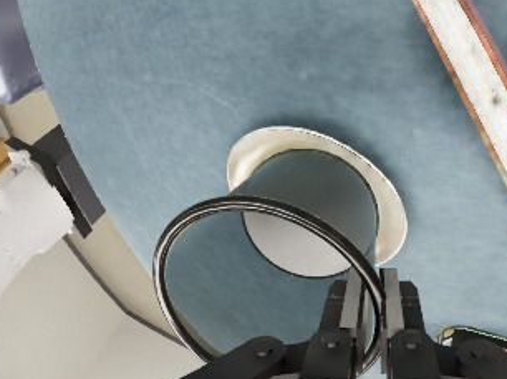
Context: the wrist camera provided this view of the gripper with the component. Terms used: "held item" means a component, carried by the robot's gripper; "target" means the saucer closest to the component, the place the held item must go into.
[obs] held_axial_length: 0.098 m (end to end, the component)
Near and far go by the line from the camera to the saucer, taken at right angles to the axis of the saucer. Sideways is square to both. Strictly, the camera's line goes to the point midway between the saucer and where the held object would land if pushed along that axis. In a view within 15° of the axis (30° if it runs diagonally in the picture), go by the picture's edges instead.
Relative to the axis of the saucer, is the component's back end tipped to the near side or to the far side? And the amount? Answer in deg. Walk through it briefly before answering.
If it were straight, the component would be seen about 53° from end-on
It's seen about 26° from end-on
Its back end leans 53 - 26 = 27° to the near side, so its leading end points to the far side
Answer: 27° to the near side
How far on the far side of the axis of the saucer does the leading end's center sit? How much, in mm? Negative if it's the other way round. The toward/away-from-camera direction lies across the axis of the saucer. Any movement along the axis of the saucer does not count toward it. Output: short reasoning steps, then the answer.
Leading end at (308, 216), saucer at (309, 210)
Gap along the axis ≈ 28.6 mm
Pushed straight in, it lands at (324, 185)
Its miss has a component of 29.3 px to the near side
Scale that way ≈ 0.94 px/mm
Offset = 29.3 / 0.94 = 31.2 mm
Answer: -31.2
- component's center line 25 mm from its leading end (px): (298, 233)
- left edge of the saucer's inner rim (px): (229, 163)
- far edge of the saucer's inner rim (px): (286, 252)
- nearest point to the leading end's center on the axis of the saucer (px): (293, 239)
